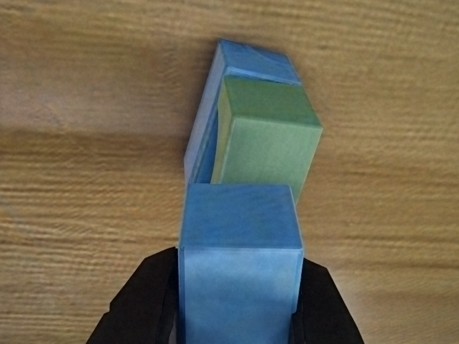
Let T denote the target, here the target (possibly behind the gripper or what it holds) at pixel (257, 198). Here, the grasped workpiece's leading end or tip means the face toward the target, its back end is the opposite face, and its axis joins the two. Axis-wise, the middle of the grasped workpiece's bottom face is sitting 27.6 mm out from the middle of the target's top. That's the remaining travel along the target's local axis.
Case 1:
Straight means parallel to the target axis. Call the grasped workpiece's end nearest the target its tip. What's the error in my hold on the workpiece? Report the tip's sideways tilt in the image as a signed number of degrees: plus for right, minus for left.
6°

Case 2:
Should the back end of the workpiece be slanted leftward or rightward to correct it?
It should be slanted rightward.

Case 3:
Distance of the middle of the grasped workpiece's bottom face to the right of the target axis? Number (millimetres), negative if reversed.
-10.6

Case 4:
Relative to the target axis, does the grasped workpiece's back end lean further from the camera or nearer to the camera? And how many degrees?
nearer, 6°

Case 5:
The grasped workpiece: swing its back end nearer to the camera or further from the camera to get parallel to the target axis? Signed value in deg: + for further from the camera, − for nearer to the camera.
6

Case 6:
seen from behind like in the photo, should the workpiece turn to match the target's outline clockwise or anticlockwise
clockwise

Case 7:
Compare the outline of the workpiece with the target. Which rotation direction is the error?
Counterclockwise

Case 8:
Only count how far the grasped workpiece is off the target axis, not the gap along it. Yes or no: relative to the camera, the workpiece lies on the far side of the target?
Yes

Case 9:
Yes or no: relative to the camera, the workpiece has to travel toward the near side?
Yes

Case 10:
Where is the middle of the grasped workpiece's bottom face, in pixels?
(234, 265)

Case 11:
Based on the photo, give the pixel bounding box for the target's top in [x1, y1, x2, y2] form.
[199, 114, 325, 265]

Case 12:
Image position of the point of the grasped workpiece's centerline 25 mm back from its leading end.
(232, 327)

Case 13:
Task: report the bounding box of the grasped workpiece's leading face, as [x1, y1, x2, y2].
[186, 178, 291, 337]

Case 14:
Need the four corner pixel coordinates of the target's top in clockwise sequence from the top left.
(232, 114), (325, 128), (277, 265), (199, 258)

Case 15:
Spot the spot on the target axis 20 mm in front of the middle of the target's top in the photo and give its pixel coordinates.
(265, 237)

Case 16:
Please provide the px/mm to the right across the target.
2.9

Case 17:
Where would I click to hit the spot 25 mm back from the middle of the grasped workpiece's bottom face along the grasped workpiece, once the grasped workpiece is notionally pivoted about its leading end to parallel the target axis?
(242, 333)

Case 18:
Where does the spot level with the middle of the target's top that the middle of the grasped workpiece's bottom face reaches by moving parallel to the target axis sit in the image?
(228, 208)

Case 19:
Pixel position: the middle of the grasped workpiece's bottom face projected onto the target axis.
(268, 254)
